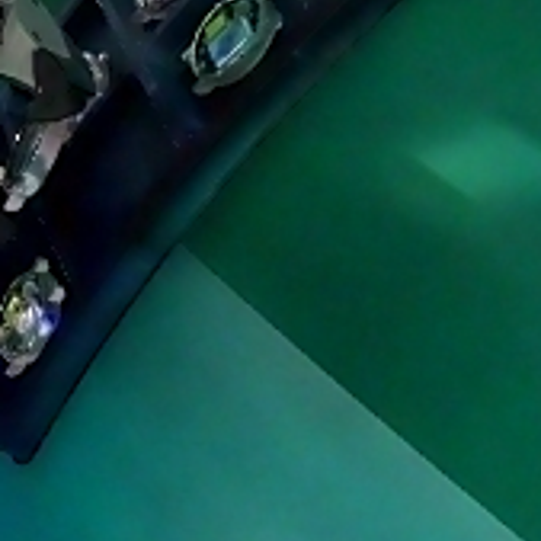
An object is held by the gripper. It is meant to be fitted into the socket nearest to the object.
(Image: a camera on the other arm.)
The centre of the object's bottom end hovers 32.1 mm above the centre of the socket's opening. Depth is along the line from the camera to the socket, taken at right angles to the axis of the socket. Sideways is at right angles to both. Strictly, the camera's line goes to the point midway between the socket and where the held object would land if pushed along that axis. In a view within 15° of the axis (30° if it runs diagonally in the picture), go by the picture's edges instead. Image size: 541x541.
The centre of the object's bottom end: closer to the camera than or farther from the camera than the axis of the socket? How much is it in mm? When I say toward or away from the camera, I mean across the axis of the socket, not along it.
Hard to tell from this view: somewhere between 3.0 mm closer and 8.0 mm farther. A closer look or another angle would help.

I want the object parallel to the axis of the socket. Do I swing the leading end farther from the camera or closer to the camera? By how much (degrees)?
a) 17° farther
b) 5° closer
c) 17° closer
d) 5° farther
a

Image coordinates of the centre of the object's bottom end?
x=47, y=150

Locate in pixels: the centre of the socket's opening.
x=104, y=172

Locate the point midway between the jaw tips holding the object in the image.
x=56, y=154

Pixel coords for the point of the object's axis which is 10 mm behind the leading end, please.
x=26, y=142

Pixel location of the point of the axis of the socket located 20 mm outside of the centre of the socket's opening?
x=69, y=159

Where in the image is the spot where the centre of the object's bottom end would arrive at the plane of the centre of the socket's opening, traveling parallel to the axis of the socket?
x=104, y=171

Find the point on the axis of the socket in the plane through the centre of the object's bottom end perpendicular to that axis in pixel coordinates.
x=47, y=150
